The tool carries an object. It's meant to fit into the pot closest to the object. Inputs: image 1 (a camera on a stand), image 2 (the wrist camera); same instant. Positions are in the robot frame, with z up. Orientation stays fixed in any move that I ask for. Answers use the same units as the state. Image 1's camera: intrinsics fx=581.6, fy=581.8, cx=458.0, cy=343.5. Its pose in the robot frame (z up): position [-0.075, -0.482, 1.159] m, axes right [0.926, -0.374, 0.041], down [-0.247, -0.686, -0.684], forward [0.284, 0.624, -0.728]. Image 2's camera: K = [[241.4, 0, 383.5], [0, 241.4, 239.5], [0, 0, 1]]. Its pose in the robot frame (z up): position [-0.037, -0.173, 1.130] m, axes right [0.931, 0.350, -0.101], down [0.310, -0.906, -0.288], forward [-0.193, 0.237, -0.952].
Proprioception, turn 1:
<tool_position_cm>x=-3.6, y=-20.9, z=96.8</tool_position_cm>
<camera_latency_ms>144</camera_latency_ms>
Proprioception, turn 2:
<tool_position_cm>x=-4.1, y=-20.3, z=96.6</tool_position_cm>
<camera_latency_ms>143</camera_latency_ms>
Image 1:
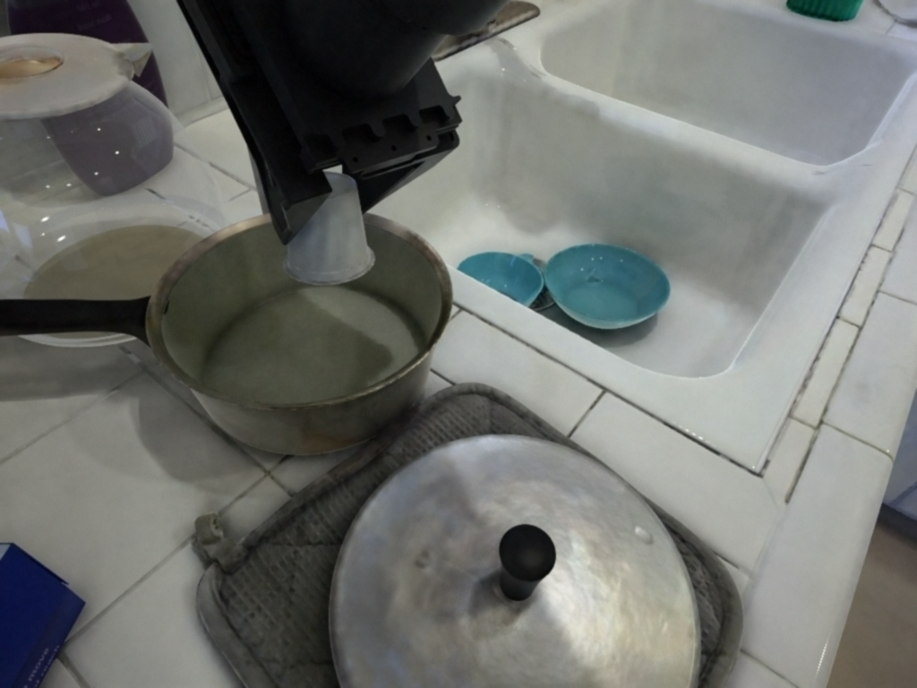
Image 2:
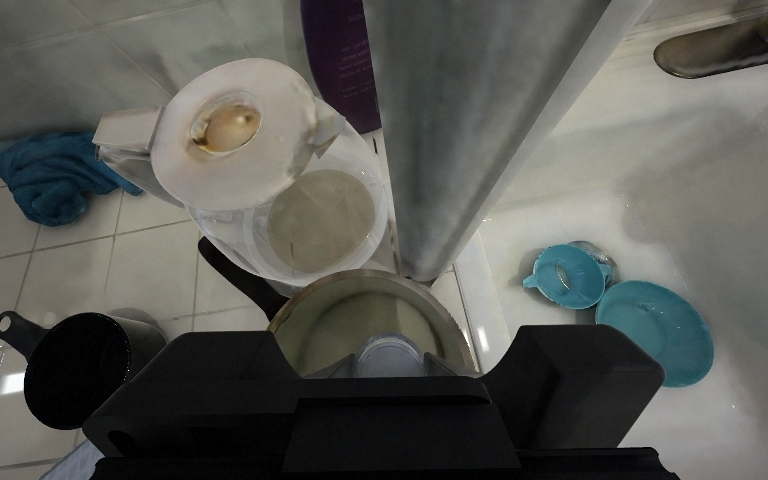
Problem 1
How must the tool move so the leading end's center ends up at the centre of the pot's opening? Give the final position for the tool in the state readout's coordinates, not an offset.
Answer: x=-5.9, y=-21.9, z=96.1
